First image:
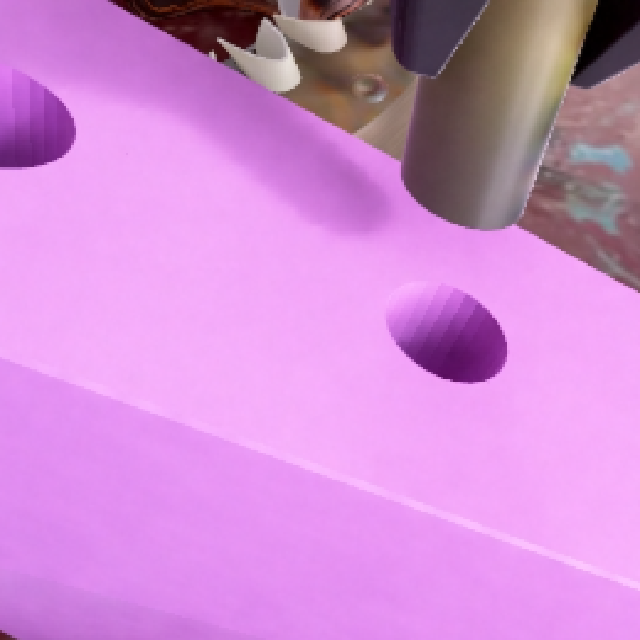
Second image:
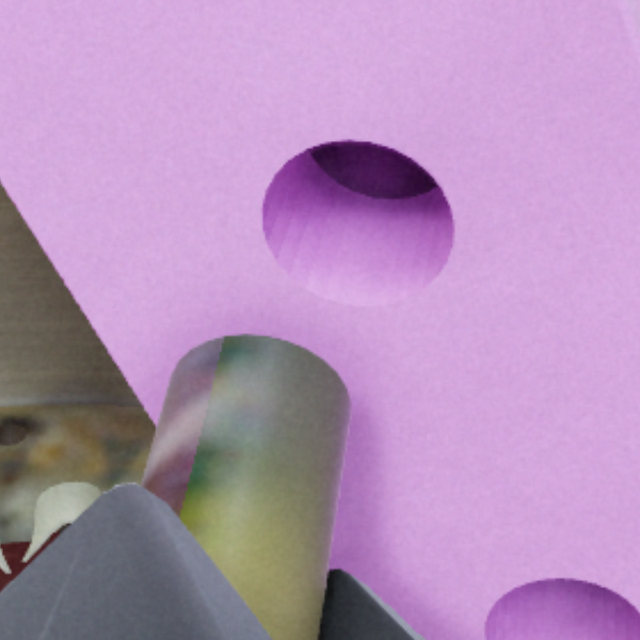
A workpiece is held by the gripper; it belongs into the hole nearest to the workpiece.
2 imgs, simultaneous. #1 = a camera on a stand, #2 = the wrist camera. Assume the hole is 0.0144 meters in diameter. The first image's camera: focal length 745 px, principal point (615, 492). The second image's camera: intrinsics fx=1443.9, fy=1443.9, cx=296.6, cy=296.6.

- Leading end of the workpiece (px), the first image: (463, 190)
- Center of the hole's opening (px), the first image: (449, 330)
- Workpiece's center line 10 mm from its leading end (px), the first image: (488, 100)
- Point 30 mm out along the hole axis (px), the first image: (579, 105)
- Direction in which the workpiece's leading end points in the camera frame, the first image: [-0.39, 0.56, 0.73]
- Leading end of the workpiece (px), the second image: (260, 397)
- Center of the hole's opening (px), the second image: (356, 226)
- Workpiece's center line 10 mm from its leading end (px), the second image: (237, 508)
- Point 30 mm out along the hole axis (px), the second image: (279, 498)
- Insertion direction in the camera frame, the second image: [0.18, -0.56, 0.81]
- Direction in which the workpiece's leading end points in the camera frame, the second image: [0.14, -0.69, 0.71]
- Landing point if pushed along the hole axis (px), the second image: (291, 302)
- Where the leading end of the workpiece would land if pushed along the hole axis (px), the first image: (424, 268)

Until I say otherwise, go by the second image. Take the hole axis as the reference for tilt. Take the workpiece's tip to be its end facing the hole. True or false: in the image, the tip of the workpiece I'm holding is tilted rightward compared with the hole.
False

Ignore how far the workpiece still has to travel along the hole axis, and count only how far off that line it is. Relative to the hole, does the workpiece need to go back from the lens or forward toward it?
Forward toward the lens, 8.6 mm.

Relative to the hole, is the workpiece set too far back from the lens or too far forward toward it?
Too far back from the lens, 8.6 mm.

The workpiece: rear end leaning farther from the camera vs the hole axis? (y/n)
Yes

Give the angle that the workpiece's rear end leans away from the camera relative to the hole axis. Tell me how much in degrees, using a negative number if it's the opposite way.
8
